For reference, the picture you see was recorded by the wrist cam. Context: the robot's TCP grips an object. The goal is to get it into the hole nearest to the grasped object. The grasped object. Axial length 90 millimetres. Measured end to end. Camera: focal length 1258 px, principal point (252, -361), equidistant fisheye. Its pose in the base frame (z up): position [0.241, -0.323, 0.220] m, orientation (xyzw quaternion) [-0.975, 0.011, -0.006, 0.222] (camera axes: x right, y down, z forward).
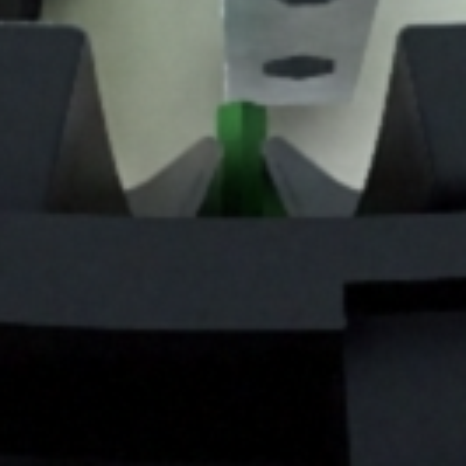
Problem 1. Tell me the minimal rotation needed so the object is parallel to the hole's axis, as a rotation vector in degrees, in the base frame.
[13, 0, 1]
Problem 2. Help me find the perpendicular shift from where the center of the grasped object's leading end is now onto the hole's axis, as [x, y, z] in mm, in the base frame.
[8.2, -0.1, -0.5]
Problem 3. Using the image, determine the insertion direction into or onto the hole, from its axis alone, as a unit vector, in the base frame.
[0.00, 0.97, -0.22]
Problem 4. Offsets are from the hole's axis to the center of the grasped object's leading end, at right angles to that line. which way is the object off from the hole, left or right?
left
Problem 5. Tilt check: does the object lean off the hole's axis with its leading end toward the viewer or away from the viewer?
Away
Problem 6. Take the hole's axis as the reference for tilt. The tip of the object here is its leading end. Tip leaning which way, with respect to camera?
Away from the camera.
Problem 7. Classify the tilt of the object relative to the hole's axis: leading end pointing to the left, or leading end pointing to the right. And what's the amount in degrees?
Right, 1 deg
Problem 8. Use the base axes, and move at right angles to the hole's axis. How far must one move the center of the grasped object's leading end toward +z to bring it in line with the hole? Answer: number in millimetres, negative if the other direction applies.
-0.5
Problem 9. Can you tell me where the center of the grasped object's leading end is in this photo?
(241, 112)
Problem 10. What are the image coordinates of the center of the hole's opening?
(299, 67)
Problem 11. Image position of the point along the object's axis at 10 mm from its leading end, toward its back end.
(241, 175)
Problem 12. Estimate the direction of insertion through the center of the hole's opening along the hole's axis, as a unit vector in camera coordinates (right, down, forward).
[-0.03, -0.78, 0.62]
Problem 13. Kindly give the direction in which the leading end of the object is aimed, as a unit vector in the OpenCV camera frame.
[-0.01, -0.62, 0.78]
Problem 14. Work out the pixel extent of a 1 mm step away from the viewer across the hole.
2.3
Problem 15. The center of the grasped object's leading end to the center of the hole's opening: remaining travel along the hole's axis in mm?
6.6 mm
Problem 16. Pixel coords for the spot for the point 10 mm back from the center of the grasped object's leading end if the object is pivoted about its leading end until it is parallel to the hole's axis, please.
(243, 181)
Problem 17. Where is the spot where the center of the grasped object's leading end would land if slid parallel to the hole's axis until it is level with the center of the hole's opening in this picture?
(240, 68)
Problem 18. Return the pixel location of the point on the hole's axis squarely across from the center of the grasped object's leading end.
(301, 111)
